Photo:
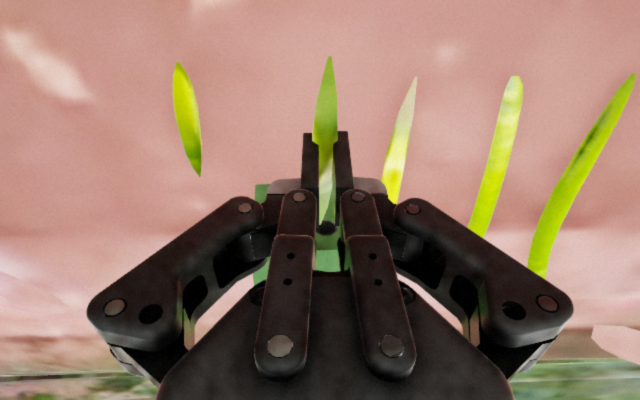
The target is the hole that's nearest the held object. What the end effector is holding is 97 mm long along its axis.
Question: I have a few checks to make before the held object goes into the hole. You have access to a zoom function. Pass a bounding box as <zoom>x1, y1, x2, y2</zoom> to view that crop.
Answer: <zoom>260, 160, 360, 260</zoom>
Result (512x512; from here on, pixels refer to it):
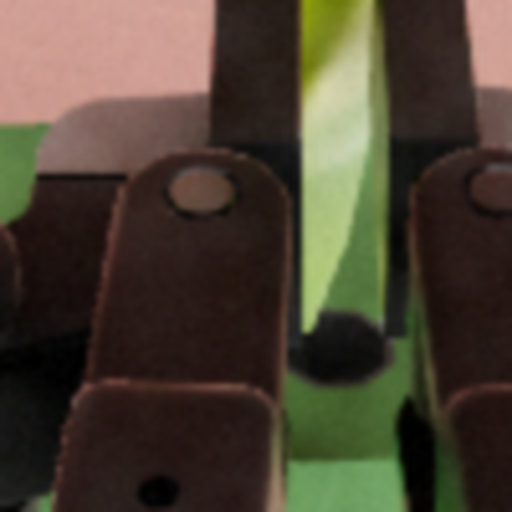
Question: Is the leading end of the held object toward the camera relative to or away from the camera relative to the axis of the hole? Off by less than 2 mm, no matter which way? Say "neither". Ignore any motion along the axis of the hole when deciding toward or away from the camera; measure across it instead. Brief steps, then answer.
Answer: Leading end at (305, 330), hole at (333, 347)
Gap along the axis ≈ 1.9 mm
Pushed straight in, it lands at (304, 344)
Its miss has a component of 2.2 px away from the camera
Scale that way ≈ 6.25 px/mm
Offset = 2.2 / 6.25 = 0.4 mm
Answer: neither
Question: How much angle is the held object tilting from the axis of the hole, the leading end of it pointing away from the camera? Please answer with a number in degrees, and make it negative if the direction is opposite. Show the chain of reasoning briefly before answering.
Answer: If it were straight, the held object would be seen about 50° from end-on
It's seen about 37° from end-on
Its tail end leans 50 - 37 = 13° toward the camera, so its leading end points away from the camera
Answer: 13
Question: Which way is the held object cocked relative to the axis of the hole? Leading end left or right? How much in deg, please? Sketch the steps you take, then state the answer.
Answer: Leading end at (305, 330)
30 mm back along its center line: (316, 135)
If it were straight, that would be at (313, 89)
The difference has a component of 5.0 px right
At about 10.63 px/mm, that's 5.0 / 10.63 = 0.5 mm
Its tail end leans asin(0.5 / 30) = 1° that way, so its leading end points left
Answer: Left, 1°
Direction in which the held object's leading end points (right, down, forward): [-0.03, 0.65, 0.76]
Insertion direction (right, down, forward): [-0.03, 0.80, 0.60]
